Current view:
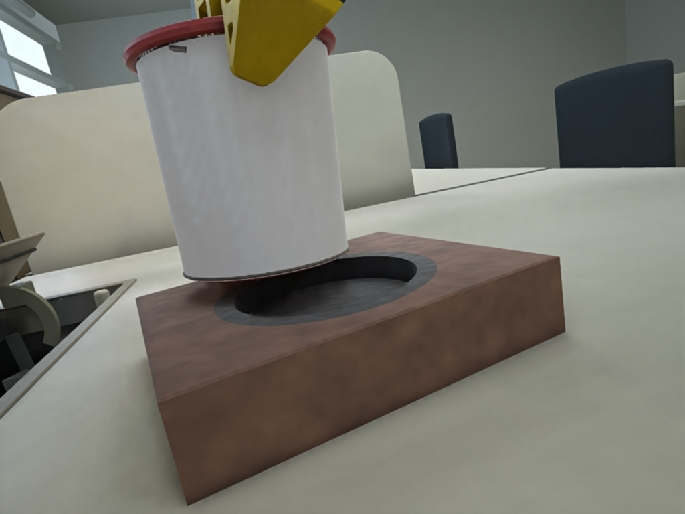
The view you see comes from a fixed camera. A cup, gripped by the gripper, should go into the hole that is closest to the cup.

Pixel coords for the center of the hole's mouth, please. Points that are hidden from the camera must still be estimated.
[325, 281]
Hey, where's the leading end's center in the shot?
[268, 262]
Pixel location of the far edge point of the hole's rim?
[317, 262]
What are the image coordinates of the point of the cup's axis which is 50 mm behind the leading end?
[251, 158]
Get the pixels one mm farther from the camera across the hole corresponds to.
0.6
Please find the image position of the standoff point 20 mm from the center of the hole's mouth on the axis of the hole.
[316, 237]
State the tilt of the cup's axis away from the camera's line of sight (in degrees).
80°
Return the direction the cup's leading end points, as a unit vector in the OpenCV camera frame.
[0.13, 0.97, 0.18]
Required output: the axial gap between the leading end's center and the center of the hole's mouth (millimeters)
8.4 mm
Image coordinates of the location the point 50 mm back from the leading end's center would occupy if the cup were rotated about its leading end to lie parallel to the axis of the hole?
[245, 159]
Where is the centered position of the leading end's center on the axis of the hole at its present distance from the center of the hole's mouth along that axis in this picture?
[321, 263]
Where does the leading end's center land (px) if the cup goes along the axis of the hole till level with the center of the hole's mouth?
[272, 278]
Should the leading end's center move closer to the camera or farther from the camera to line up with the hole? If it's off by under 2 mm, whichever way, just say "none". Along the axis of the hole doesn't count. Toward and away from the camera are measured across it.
Closer
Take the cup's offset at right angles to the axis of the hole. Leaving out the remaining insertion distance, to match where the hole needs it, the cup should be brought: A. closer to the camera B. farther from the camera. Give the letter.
A
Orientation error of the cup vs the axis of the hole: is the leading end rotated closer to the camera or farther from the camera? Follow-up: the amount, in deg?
Closer, 2°
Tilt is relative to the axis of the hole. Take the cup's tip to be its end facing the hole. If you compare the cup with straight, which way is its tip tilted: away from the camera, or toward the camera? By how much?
Toward the camera, 2 degrees
